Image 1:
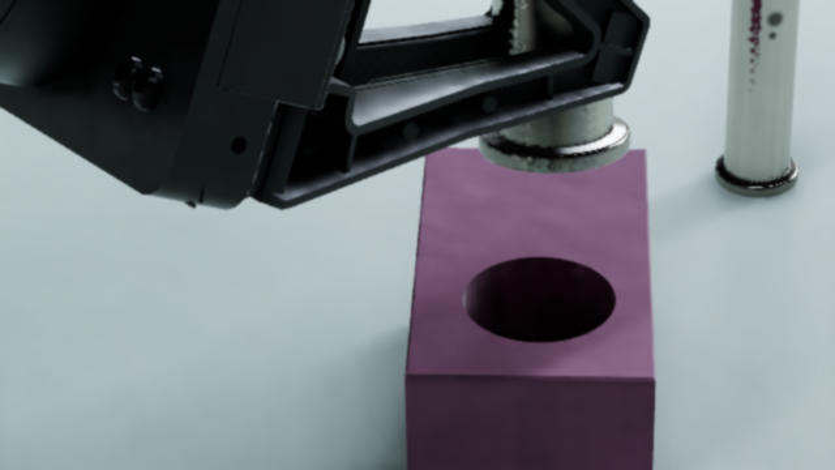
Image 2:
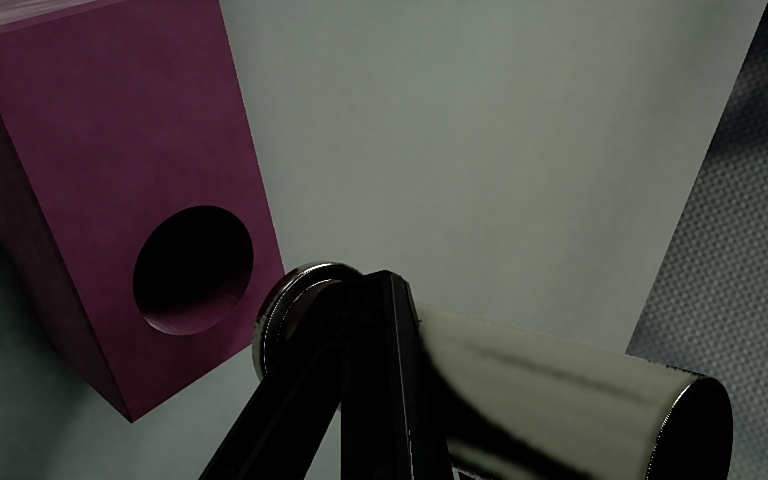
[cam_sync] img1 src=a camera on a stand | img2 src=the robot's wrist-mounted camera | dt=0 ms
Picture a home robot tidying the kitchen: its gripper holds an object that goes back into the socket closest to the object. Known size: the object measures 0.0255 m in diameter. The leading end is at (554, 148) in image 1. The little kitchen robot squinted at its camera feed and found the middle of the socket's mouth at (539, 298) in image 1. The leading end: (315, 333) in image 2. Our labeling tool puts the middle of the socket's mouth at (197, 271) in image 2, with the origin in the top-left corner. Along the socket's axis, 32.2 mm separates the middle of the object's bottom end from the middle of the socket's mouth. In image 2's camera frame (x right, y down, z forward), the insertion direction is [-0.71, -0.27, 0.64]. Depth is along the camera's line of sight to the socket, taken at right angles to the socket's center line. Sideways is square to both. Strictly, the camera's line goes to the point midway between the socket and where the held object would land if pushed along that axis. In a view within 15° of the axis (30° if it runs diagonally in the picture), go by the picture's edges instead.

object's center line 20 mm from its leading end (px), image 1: (552, 34)
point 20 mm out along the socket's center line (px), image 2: (258, 305)
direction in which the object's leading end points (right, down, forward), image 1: [0.03, 0.93, 0.37]
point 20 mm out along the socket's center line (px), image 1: (539, 201)
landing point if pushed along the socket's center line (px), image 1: (553, 306)
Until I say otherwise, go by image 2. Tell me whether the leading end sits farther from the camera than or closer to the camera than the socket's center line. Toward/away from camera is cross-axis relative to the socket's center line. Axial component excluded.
farther
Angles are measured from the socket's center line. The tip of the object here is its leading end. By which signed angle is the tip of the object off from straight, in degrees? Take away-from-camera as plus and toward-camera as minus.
+10°
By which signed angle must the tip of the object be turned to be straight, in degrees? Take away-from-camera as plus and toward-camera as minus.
-10°
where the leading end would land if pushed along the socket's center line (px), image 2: (210, 275)
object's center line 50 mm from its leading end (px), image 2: (568, 427)
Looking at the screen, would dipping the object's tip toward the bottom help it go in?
No
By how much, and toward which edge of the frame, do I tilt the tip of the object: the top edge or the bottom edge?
5° toward the top edge
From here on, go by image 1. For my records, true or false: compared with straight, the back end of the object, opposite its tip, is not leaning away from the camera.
False
